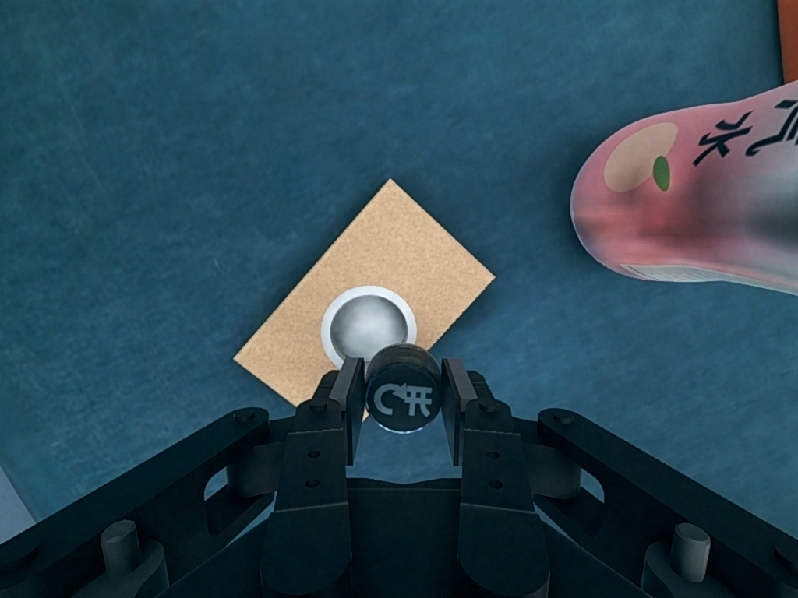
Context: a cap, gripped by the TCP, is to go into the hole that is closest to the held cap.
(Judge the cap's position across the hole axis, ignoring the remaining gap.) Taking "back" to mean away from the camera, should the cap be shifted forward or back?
forward
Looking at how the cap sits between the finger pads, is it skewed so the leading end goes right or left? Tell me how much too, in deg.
right, 1°
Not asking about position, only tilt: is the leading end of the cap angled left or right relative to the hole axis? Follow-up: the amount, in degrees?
right, 6°
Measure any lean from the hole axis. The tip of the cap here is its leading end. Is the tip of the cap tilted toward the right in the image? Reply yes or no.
yes
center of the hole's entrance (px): (369, 332)
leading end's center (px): (403, 377)
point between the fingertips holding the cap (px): (402, 388)
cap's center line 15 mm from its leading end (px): (402, 394)
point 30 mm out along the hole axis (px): (370, 353)
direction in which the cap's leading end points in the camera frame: [0.02, -0.25, 0.97]
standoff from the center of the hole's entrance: 22 mm
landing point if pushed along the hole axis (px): (398, 360)
